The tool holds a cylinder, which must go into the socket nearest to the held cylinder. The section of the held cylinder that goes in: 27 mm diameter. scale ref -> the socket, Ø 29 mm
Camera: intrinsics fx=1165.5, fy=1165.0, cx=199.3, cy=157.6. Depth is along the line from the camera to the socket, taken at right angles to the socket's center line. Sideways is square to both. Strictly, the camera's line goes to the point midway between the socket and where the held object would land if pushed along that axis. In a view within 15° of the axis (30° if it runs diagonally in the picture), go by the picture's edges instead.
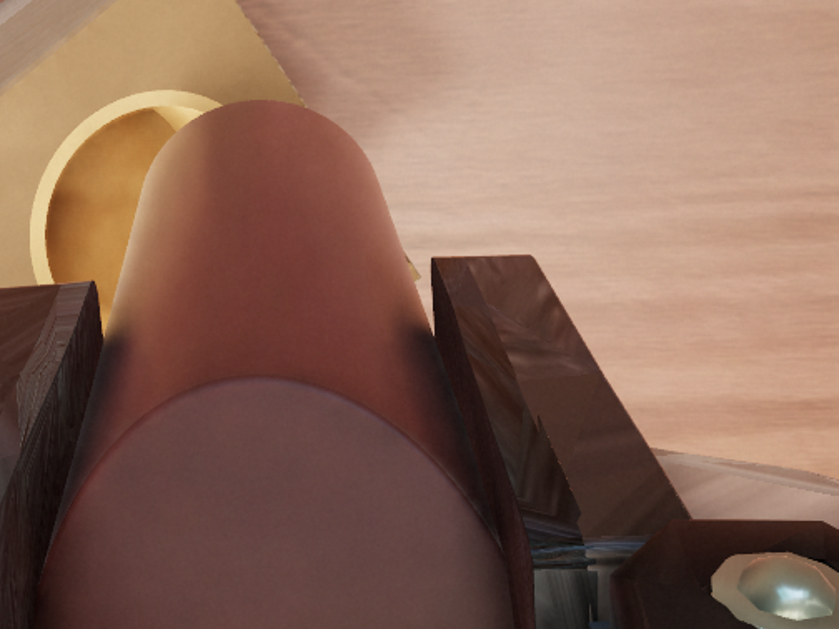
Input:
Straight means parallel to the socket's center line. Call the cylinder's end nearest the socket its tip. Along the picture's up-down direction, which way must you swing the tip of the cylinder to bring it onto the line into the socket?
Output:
Downward
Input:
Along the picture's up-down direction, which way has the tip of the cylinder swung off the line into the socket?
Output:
Upward
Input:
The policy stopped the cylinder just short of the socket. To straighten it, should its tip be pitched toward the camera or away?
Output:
Its tip should be pitched toward the camera.
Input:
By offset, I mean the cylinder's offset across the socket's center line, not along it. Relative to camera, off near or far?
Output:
Far
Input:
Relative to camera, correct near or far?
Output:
Near
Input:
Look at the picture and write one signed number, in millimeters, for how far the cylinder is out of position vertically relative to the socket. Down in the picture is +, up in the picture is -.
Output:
-5.2 mm
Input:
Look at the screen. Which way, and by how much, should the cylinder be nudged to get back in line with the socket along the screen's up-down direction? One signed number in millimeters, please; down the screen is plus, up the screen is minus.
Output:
+5.2 mm
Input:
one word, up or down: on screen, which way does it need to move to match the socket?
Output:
down
